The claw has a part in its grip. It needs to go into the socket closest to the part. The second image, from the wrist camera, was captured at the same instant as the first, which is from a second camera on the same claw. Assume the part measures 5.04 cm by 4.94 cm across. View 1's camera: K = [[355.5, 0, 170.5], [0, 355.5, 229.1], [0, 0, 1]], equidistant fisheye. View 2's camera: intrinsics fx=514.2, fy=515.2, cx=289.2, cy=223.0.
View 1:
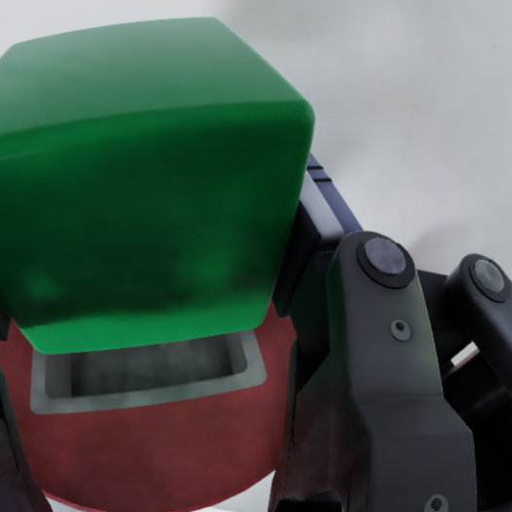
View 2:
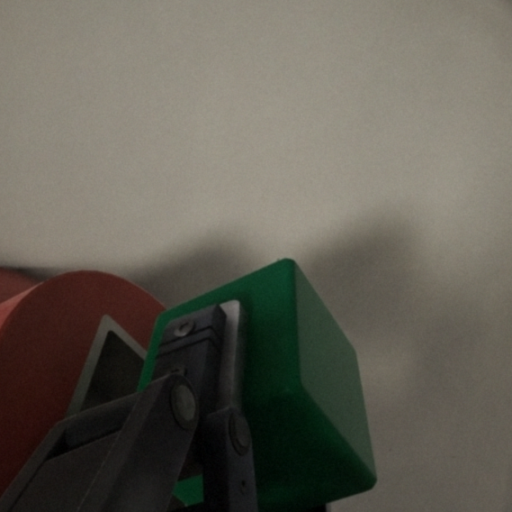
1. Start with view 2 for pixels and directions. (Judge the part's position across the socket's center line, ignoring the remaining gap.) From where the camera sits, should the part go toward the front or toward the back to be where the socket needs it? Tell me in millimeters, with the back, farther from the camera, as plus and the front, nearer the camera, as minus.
-5.1 mm
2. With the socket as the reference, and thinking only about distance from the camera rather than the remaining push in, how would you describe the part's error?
Further from the camera than the target
